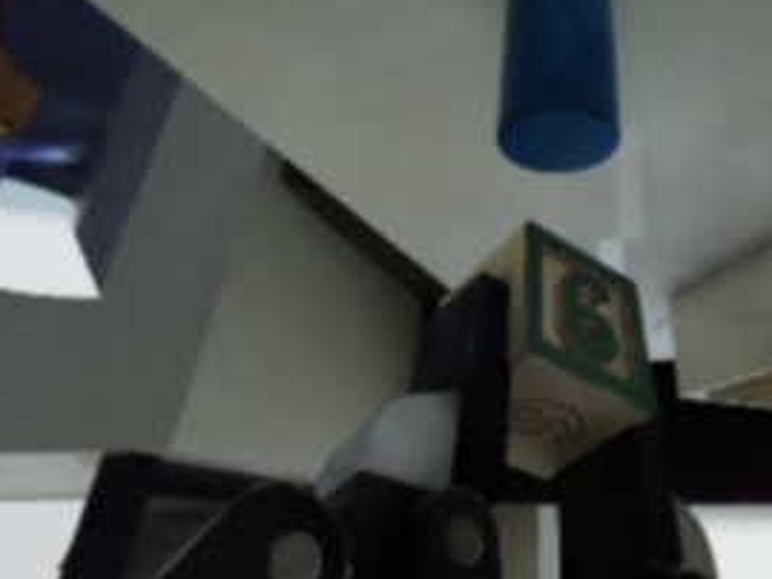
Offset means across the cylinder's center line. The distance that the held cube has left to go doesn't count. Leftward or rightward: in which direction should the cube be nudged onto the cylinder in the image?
Rightward
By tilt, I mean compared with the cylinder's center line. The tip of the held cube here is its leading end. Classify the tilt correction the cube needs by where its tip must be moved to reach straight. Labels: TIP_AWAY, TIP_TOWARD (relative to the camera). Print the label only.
TIP_TOWARD
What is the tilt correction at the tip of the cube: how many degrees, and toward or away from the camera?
20.8° toward the camera
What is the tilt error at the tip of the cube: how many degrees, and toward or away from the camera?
20.8° away from the camera
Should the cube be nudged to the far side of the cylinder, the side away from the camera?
No
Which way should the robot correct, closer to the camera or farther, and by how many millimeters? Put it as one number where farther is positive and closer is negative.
-5.3 mm
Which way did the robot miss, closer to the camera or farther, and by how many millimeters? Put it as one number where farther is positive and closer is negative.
+5.3 mm
